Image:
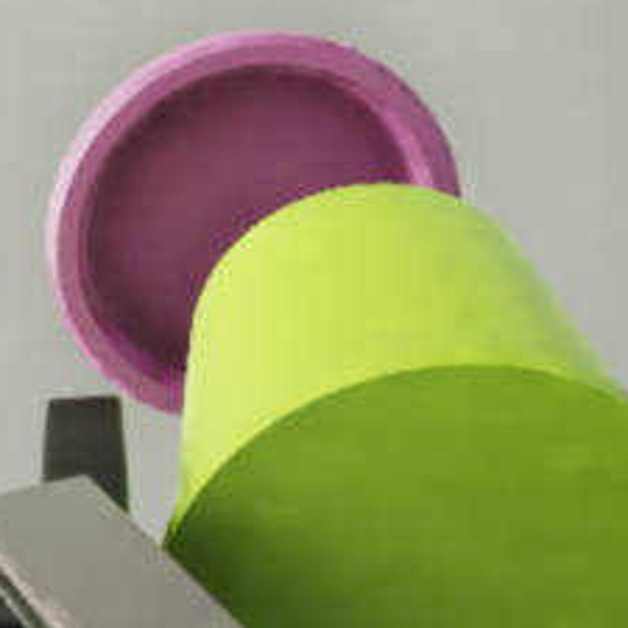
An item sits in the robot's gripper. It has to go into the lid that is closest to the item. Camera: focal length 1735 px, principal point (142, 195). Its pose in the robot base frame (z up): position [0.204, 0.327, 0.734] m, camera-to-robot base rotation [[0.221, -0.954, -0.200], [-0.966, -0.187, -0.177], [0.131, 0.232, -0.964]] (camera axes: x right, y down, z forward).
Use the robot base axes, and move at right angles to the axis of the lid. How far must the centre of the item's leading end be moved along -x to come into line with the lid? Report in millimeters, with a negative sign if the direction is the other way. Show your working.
Move right ≈ -7.1 mm, along [0.22, -0.97, 0.00]
Move toward the bottom of the picture ≈ -4.5 mm, along [-0.97, -0.22, 0.00]
x: -7.1 × 0.22 + -4.5 × -0.97 = 2.8 mm
=> -2.8
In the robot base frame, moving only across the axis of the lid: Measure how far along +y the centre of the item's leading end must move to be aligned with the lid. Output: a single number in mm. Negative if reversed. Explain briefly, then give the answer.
Move right ≈ -7.1 mm, along [0.22, -0.97, 0.00]
Move toward the bottom of the picture ≈ -4.5 mm, along [-0.97, -0.22, 0.00]
y: -7.1 × -0.97 + -4.5 × -0.22 = 7.9 mm
=> 7.9
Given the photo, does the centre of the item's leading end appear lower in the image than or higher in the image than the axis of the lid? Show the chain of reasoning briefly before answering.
Leading end at (365, 329), lid at (258, 234)
Gap along the axis ≈ 24.1 mm
Pushed straight in, it lands at (314, 268)
Its miss has a component of 36.0 px toward the bottom of the picture
Scale that way ≈ 8.01 px/mm
Offset = 36.0 / 8.01 = 4.5 mm
=> lower
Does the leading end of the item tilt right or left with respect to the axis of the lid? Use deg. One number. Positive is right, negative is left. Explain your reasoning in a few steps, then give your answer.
Leading end at (365, 329)
30 mm back along its center line: (422, 484)
If it were straight, that would be at (449, 430)
The difference has a component of 23.5 px left
At about 10.63 px/mm, that's 23.5 / 10.63 = 2.2 mm
Its back end leans asin(2.2 / 30) = 4° that way, so its leading end points right
=> 4
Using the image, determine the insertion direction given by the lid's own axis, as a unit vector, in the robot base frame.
[0.00, 0.00, -1.00]
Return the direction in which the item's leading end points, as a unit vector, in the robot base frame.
[0.19, -0.03, -0.98]
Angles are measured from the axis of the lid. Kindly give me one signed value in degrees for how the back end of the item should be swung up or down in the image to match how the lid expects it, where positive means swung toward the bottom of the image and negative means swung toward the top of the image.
-10°
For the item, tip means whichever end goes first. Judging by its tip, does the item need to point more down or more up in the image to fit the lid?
down
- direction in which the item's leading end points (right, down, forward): [-0.06, -0.40, 0.91]
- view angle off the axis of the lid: 19°
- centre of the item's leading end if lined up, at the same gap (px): (302, 291)
